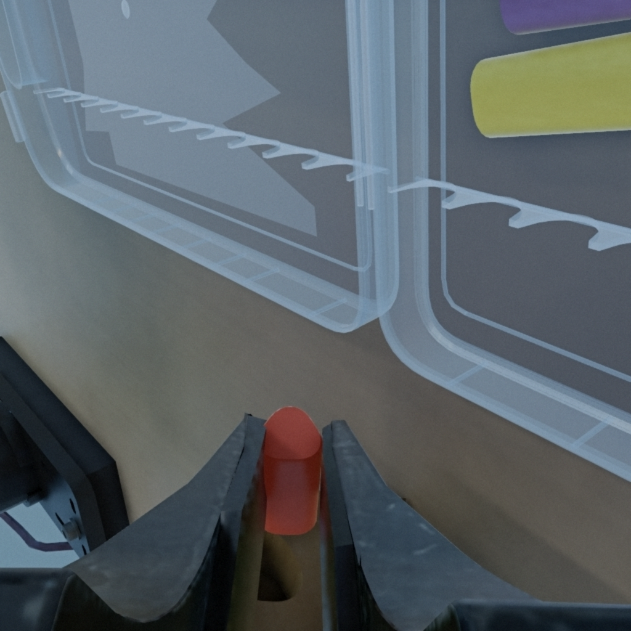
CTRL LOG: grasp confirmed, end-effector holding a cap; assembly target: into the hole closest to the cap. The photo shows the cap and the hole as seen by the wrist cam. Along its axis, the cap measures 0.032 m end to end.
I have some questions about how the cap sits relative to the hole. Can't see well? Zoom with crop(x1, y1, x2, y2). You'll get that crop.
crop(120, 330, 420, 630)
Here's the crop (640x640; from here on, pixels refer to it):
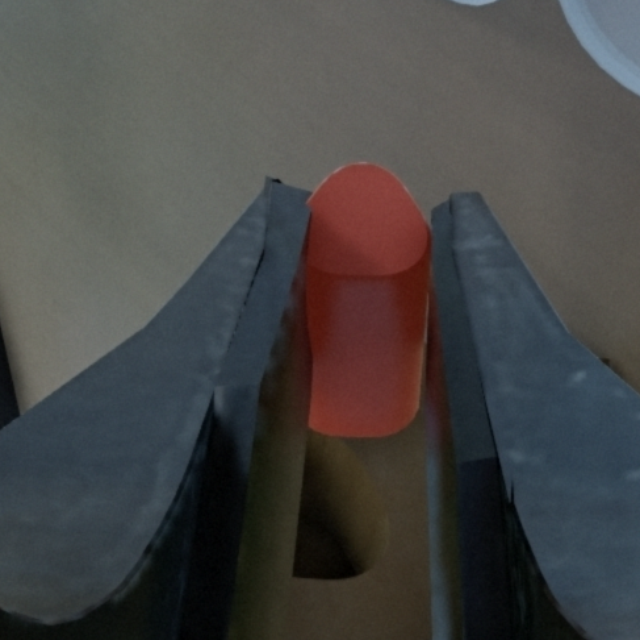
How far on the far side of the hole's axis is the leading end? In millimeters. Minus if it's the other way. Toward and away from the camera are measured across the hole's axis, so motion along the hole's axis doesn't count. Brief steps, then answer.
Leading end at [356, 385], hole at [309, 508]
Gap along the axis ≈ 21.3 mm
Pushed straight in, it lands at [332, 490]
Its miss has a component of 23.2 px away from the camera
Scale that way ≈ 8.34 px/mm
Offset = 23.2 / 8.34 = 2.8 mm
So: 2.8
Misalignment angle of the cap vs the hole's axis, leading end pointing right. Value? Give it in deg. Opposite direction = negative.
5
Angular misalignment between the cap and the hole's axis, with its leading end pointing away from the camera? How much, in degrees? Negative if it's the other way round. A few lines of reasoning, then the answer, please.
Leading end at [356, 385]
30 mm back along its center line: [361, 236]
If it were straight, that would be at [398, 202]
The difference has a component of 38.3 px towards the camera
At about 8.9 px/mm, that's 38.3 / 8.9 = 4.3 mm
Its tail end leans asin(4.3 / 30) = 8° that way, so its leading end points away from the camera
So: 8
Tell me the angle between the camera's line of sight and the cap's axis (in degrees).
25°
